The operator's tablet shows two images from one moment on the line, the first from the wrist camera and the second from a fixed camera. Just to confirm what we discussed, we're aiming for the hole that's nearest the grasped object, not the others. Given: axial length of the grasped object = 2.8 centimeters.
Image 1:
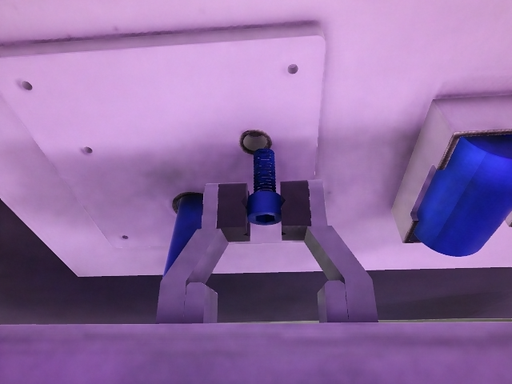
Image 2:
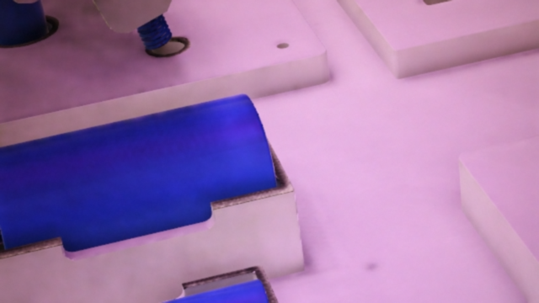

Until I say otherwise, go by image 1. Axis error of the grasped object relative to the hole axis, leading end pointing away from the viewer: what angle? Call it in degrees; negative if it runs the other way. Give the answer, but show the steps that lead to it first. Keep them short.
If it were straight, the grasped object would be seen about 41° from end-on
It's seen about 54° from end-on
Its back end leans 54 - 41 = 13° away from the viewer, so its leading end points toward the viewer
Answer: -13
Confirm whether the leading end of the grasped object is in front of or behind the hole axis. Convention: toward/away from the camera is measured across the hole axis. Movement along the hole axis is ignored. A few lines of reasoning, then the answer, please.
Image 1: leading end at [263, 153], hole at [255, 142]
Image 2: leading end at [158, 41], hole at [168, 46]
Let g be the gap along the axis, d the offset away from image 1's camera, and s the offset to the right in image 1
s ≈ 3.5 mm
In image 1 it looks 4.0 mm out along the axis: 0.62 g + 0.78 d - 0.02 s = 4.0
In image 2 it looks 1.8 mm out along the axis: 0.91 g - 0.01 d - 0.42 s = 1.8
Solving: g = 3.6 mm, d = 2.3 mm
Answer: behind
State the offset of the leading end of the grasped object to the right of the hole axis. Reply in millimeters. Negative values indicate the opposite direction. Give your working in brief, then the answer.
Leading end at [263, 153], hole at [255, 142]
Gap along the axis ≈ 3.6 mm
Pushed straight in, it lands at [263, 147]
Its miss has a component of 8.9 px to the right
Scale that way ≈ 2.54 px/mm
Offset = 8.9 / 2.54 = 3.5 mm
Answer: 3.5
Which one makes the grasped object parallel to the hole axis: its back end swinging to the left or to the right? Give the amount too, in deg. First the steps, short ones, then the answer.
Leading end at [263, 153]
20 mm back along its center line: [264, 198]
If it were straight, that would be at [264, 191]
The difference has a component of 0.3 px to the right
At about 2.84 px/mm, that's 0.3 / 2.84 = 0.1 mm
Its back end leans asin(0.1 / 20) = 0° that way
Answer: 0°
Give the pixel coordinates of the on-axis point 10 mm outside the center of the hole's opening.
[254, 159]
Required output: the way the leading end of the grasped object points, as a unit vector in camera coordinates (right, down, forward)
[0.01, -0.87, 0.49]
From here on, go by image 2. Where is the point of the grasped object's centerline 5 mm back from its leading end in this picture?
[151, 26]
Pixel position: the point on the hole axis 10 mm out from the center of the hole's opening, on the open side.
[162, 13]
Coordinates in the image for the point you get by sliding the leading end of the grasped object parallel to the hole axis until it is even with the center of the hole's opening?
[160, 53]
